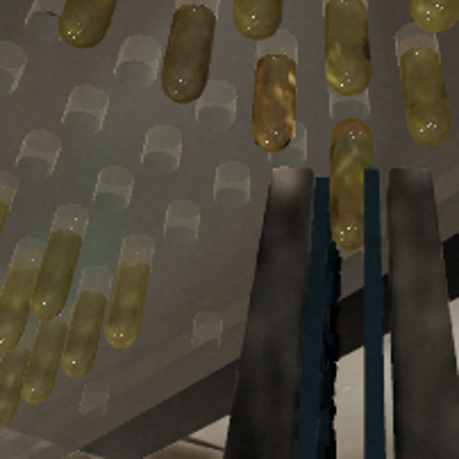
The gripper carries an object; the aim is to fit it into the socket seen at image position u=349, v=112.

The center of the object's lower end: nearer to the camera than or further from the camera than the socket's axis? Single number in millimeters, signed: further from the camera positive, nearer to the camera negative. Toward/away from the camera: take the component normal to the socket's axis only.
-5

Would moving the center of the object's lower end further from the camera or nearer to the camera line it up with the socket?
further

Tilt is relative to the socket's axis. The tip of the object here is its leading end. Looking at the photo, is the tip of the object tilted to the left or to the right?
To the right.
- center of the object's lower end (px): [351, 121]
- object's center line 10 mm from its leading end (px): [351, 181]
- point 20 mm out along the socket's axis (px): [356, 228]
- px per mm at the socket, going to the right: 6.3
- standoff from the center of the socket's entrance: 6 mm
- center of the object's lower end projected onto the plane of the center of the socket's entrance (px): [350, 89]
